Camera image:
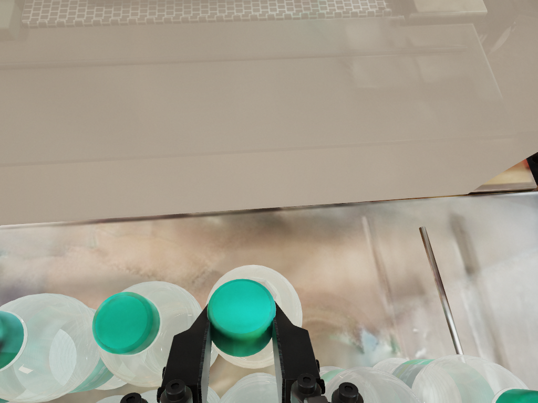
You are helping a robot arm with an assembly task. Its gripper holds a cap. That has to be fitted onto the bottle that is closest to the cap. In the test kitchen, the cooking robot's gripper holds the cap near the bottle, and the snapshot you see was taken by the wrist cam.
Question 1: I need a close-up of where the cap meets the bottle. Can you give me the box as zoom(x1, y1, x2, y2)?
zoom(120, 213, 310, 403)
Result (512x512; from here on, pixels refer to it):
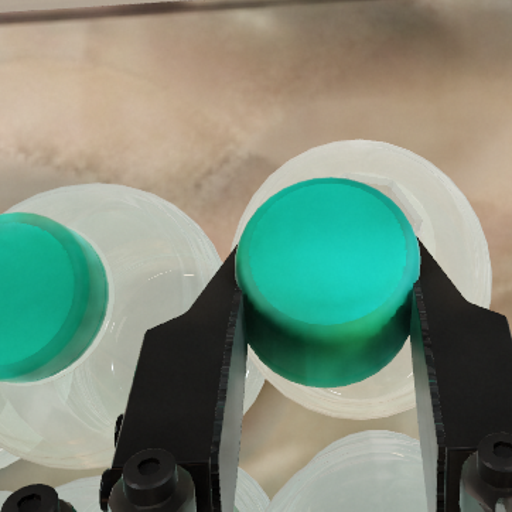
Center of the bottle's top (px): (360, 235)
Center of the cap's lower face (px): (328, 302)
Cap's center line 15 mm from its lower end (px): (328, 258)
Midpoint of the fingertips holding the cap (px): (328, 247)
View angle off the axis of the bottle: 9 deg
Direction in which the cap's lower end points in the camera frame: [-0.05, 0.71, 0.71]
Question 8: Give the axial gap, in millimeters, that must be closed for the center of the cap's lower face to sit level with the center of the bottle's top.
Can't tell exactly when looking along the axis: about 13 to 34 mm. A look from the side would help.
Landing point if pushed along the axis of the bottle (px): (330, 310)
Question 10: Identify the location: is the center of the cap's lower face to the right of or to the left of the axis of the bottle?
Left
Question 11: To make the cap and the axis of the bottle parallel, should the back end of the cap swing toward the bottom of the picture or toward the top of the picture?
Down
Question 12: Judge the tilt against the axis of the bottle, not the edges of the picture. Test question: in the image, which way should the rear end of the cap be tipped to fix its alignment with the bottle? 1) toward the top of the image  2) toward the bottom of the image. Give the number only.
2
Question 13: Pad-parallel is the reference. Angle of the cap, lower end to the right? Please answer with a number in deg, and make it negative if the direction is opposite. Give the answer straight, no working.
-1
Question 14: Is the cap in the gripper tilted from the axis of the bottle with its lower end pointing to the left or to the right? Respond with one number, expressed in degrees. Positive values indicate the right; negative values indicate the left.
-1
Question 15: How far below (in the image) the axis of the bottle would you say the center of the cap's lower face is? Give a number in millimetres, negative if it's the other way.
+13.8
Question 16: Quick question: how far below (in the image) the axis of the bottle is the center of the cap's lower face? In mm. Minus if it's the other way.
+13.8
